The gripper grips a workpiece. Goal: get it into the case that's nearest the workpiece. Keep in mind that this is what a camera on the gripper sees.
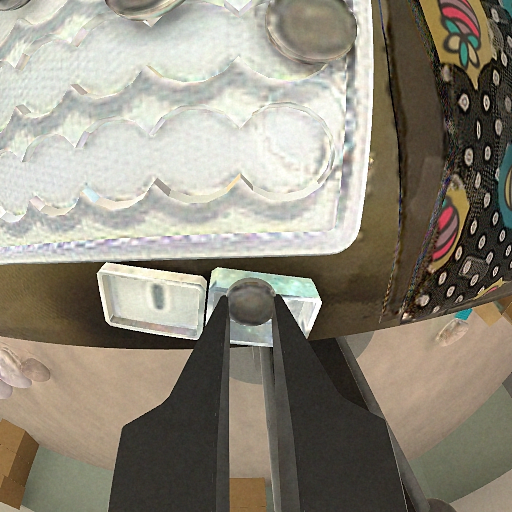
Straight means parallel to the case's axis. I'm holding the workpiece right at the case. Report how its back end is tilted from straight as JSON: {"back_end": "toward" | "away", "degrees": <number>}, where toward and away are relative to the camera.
{"back_end": "toward", "degrees": 7}
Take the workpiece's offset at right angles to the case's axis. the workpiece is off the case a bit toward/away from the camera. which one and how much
toward, 8.4 mm
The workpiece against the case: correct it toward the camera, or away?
away
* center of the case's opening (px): (261, 321)
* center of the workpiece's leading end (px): (250, 298)
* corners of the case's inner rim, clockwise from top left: (214, 291), (317, 301), (300, 345), (209, 338)
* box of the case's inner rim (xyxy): [209, 291, 317, 345]
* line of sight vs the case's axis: 43 deg
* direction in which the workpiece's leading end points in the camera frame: [-0.03, -0.37, 0.93]
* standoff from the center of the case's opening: 1.2 mm
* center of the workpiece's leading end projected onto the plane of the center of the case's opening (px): (250, 295)
